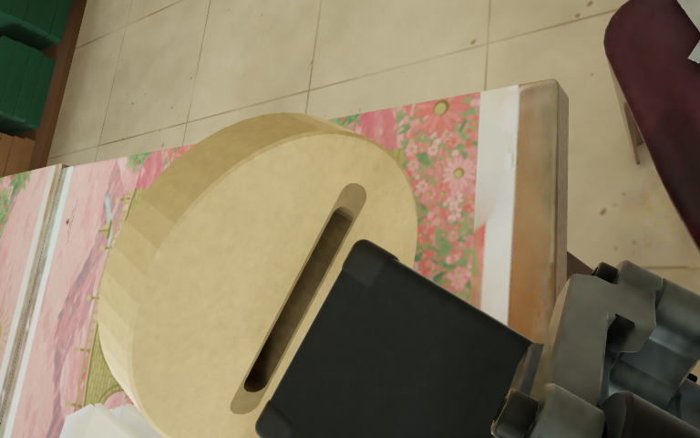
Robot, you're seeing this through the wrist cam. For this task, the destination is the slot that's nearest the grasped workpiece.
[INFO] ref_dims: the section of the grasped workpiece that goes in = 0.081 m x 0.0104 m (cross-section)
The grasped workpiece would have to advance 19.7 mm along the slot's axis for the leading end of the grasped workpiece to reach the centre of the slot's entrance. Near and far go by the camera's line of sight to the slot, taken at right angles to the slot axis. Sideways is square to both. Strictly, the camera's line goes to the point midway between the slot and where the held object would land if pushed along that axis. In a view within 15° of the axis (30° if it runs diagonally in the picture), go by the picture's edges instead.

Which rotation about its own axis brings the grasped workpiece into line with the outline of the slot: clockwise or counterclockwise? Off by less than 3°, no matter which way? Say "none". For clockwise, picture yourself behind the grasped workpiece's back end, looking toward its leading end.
none
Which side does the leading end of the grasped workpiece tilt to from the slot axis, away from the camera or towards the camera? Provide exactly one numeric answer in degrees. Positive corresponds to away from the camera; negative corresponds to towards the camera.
0
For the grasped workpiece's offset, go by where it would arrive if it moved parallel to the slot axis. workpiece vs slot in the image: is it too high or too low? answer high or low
low
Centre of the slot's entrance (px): (299, 300)
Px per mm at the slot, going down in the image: 2.5
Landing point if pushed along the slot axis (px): (276, 307)
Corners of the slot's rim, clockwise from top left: (338, 203), (357, 212), (262, 392), (239, 391)
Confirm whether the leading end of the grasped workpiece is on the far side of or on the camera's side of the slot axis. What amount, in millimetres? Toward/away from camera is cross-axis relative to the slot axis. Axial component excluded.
Camera's side, 8.1 mm
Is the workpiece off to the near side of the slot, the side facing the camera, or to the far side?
near
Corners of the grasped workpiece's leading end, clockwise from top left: (353, 236), (366, 242), (264, 427), (249, 426)
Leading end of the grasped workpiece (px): (308, 333)
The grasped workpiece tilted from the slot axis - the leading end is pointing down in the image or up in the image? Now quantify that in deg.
0°
